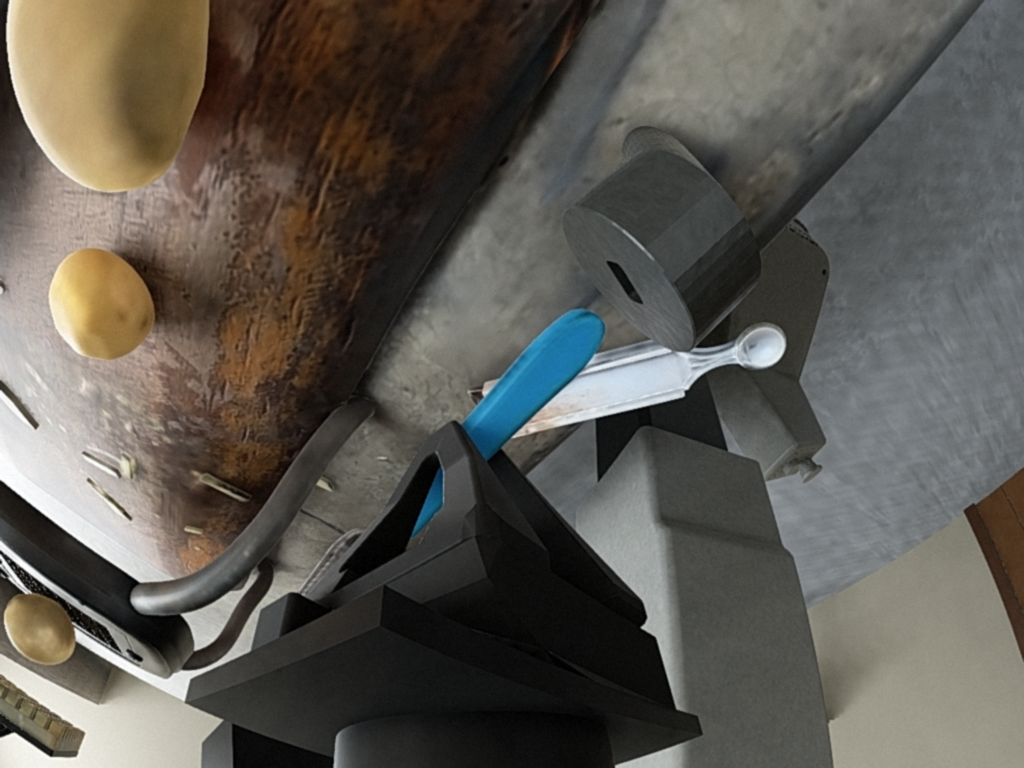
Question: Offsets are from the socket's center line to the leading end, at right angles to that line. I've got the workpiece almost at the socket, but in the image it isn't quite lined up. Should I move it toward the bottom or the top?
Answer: top

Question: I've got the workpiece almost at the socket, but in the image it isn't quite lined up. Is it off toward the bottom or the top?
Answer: bottom

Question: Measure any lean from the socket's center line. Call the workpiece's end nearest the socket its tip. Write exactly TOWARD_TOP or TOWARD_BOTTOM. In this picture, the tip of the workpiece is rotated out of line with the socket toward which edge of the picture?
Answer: TOWARD_TOP
